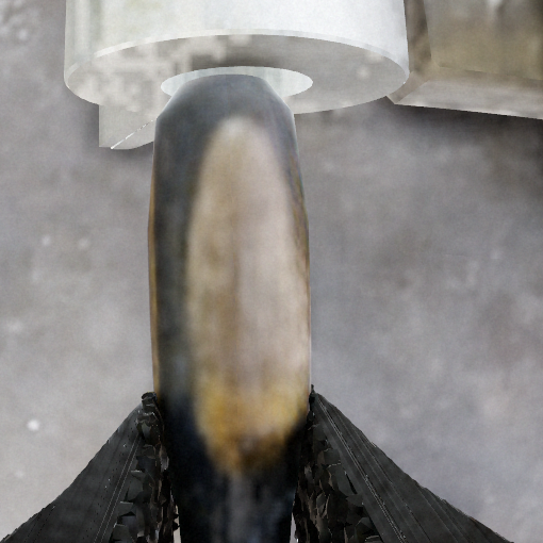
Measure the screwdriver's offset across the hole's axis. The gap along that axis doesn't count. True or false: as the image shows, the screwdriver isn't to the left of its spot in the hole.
False
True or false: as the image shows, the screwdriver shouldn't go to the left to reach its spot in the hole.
True
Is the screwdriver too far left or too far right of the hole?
left
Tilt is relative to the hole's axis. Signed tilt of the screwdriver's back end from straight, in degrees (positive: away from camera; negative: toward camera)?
-6°
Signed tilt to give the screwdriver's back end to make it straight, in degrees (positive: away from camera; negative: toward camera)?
+6°
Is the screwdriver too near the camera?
Yes
